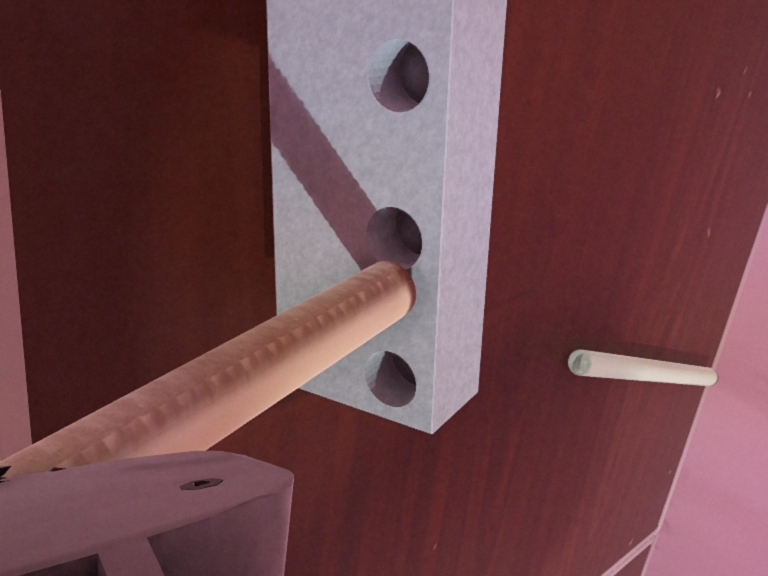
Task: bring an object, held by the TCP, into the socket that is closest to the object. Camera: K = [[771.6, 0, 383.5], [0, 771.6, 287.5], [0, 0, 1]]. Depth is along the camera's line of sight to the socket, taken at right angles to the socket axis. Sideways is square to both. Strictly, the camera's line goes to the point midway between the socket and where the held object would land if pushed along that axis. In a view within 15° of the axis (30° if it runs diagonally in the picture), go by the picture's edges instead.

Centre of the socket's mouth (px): (393, 239)
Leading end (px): (389, 289)
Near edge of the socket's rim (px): (417, 225)
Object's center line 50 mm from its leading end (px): (268, 362)
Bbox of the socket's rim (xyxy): [366, 206, 422, 270]
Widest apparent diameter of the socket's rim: 65 px
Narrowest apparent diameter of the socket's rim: 53 px
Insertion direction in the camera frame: [0.53, -0.30, 0.79]
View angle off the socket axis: 35°
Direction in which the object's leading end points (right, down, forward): [0.50, -0.30, 0.81]
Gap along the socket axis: 4.7 mm
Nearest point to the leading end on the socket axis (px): (384, 243)
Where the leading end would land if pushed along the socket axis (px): (399, 284)
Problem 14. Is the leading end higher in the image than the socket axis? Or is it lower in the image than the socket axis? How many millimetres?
Lower, 11.1 mm
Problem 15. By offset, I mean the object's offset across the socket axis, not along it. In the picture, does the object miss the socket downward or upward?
It misses downward in the picture.
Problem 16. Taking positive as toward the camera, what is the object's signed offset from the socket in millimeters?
-5.1 mm
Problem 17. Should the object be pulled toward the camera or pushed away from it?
pulled
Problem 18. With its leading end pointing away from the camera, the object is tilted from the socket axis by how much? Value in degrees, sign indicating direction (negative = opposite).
2
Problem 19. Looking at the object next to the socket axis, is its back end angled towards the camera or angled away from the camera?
Towards
